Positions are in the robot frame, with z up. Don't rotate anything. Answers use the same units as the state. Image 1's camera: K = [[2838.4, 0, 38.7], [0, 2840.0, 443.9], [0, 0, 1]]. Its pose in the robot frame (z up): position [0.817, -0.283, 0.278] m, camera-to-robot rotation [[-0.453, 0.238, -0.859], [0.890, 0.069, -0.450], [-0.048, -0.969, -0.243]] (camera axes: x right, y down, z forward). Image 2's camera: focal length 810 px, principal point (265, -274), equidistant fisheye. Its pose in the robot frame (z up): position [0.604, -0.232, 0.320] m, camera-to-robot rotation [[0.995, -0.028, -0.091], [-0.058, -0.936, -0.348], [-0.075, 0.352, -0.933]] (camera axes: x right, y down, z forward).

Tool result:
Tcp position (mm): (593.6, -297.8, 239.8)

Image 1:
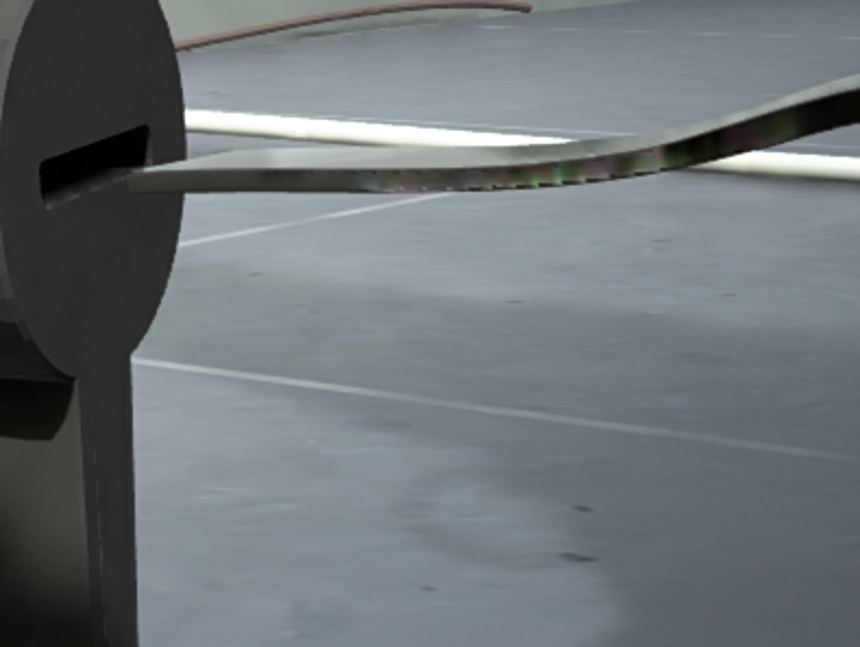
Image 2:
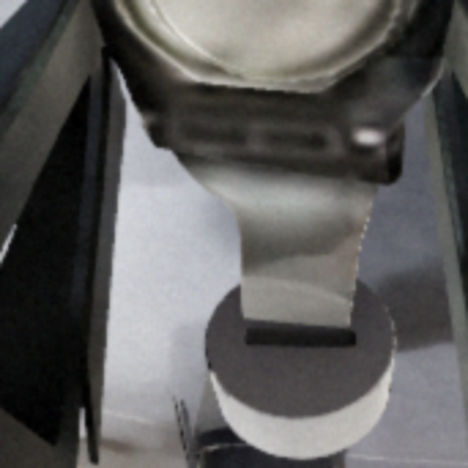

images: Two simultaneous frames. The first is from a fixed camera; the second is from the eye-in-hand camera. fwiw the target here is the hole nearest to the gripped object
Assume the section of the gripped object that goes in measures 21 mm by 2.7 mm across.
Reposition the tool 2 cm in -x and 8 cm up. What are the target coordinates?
(573.6, -297.8, 319.8)

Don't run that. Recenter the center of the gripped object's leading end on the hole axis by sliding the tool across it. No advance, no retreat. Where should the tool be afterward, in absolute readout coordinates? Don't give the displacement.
(594.1, -297.8, 240.3)
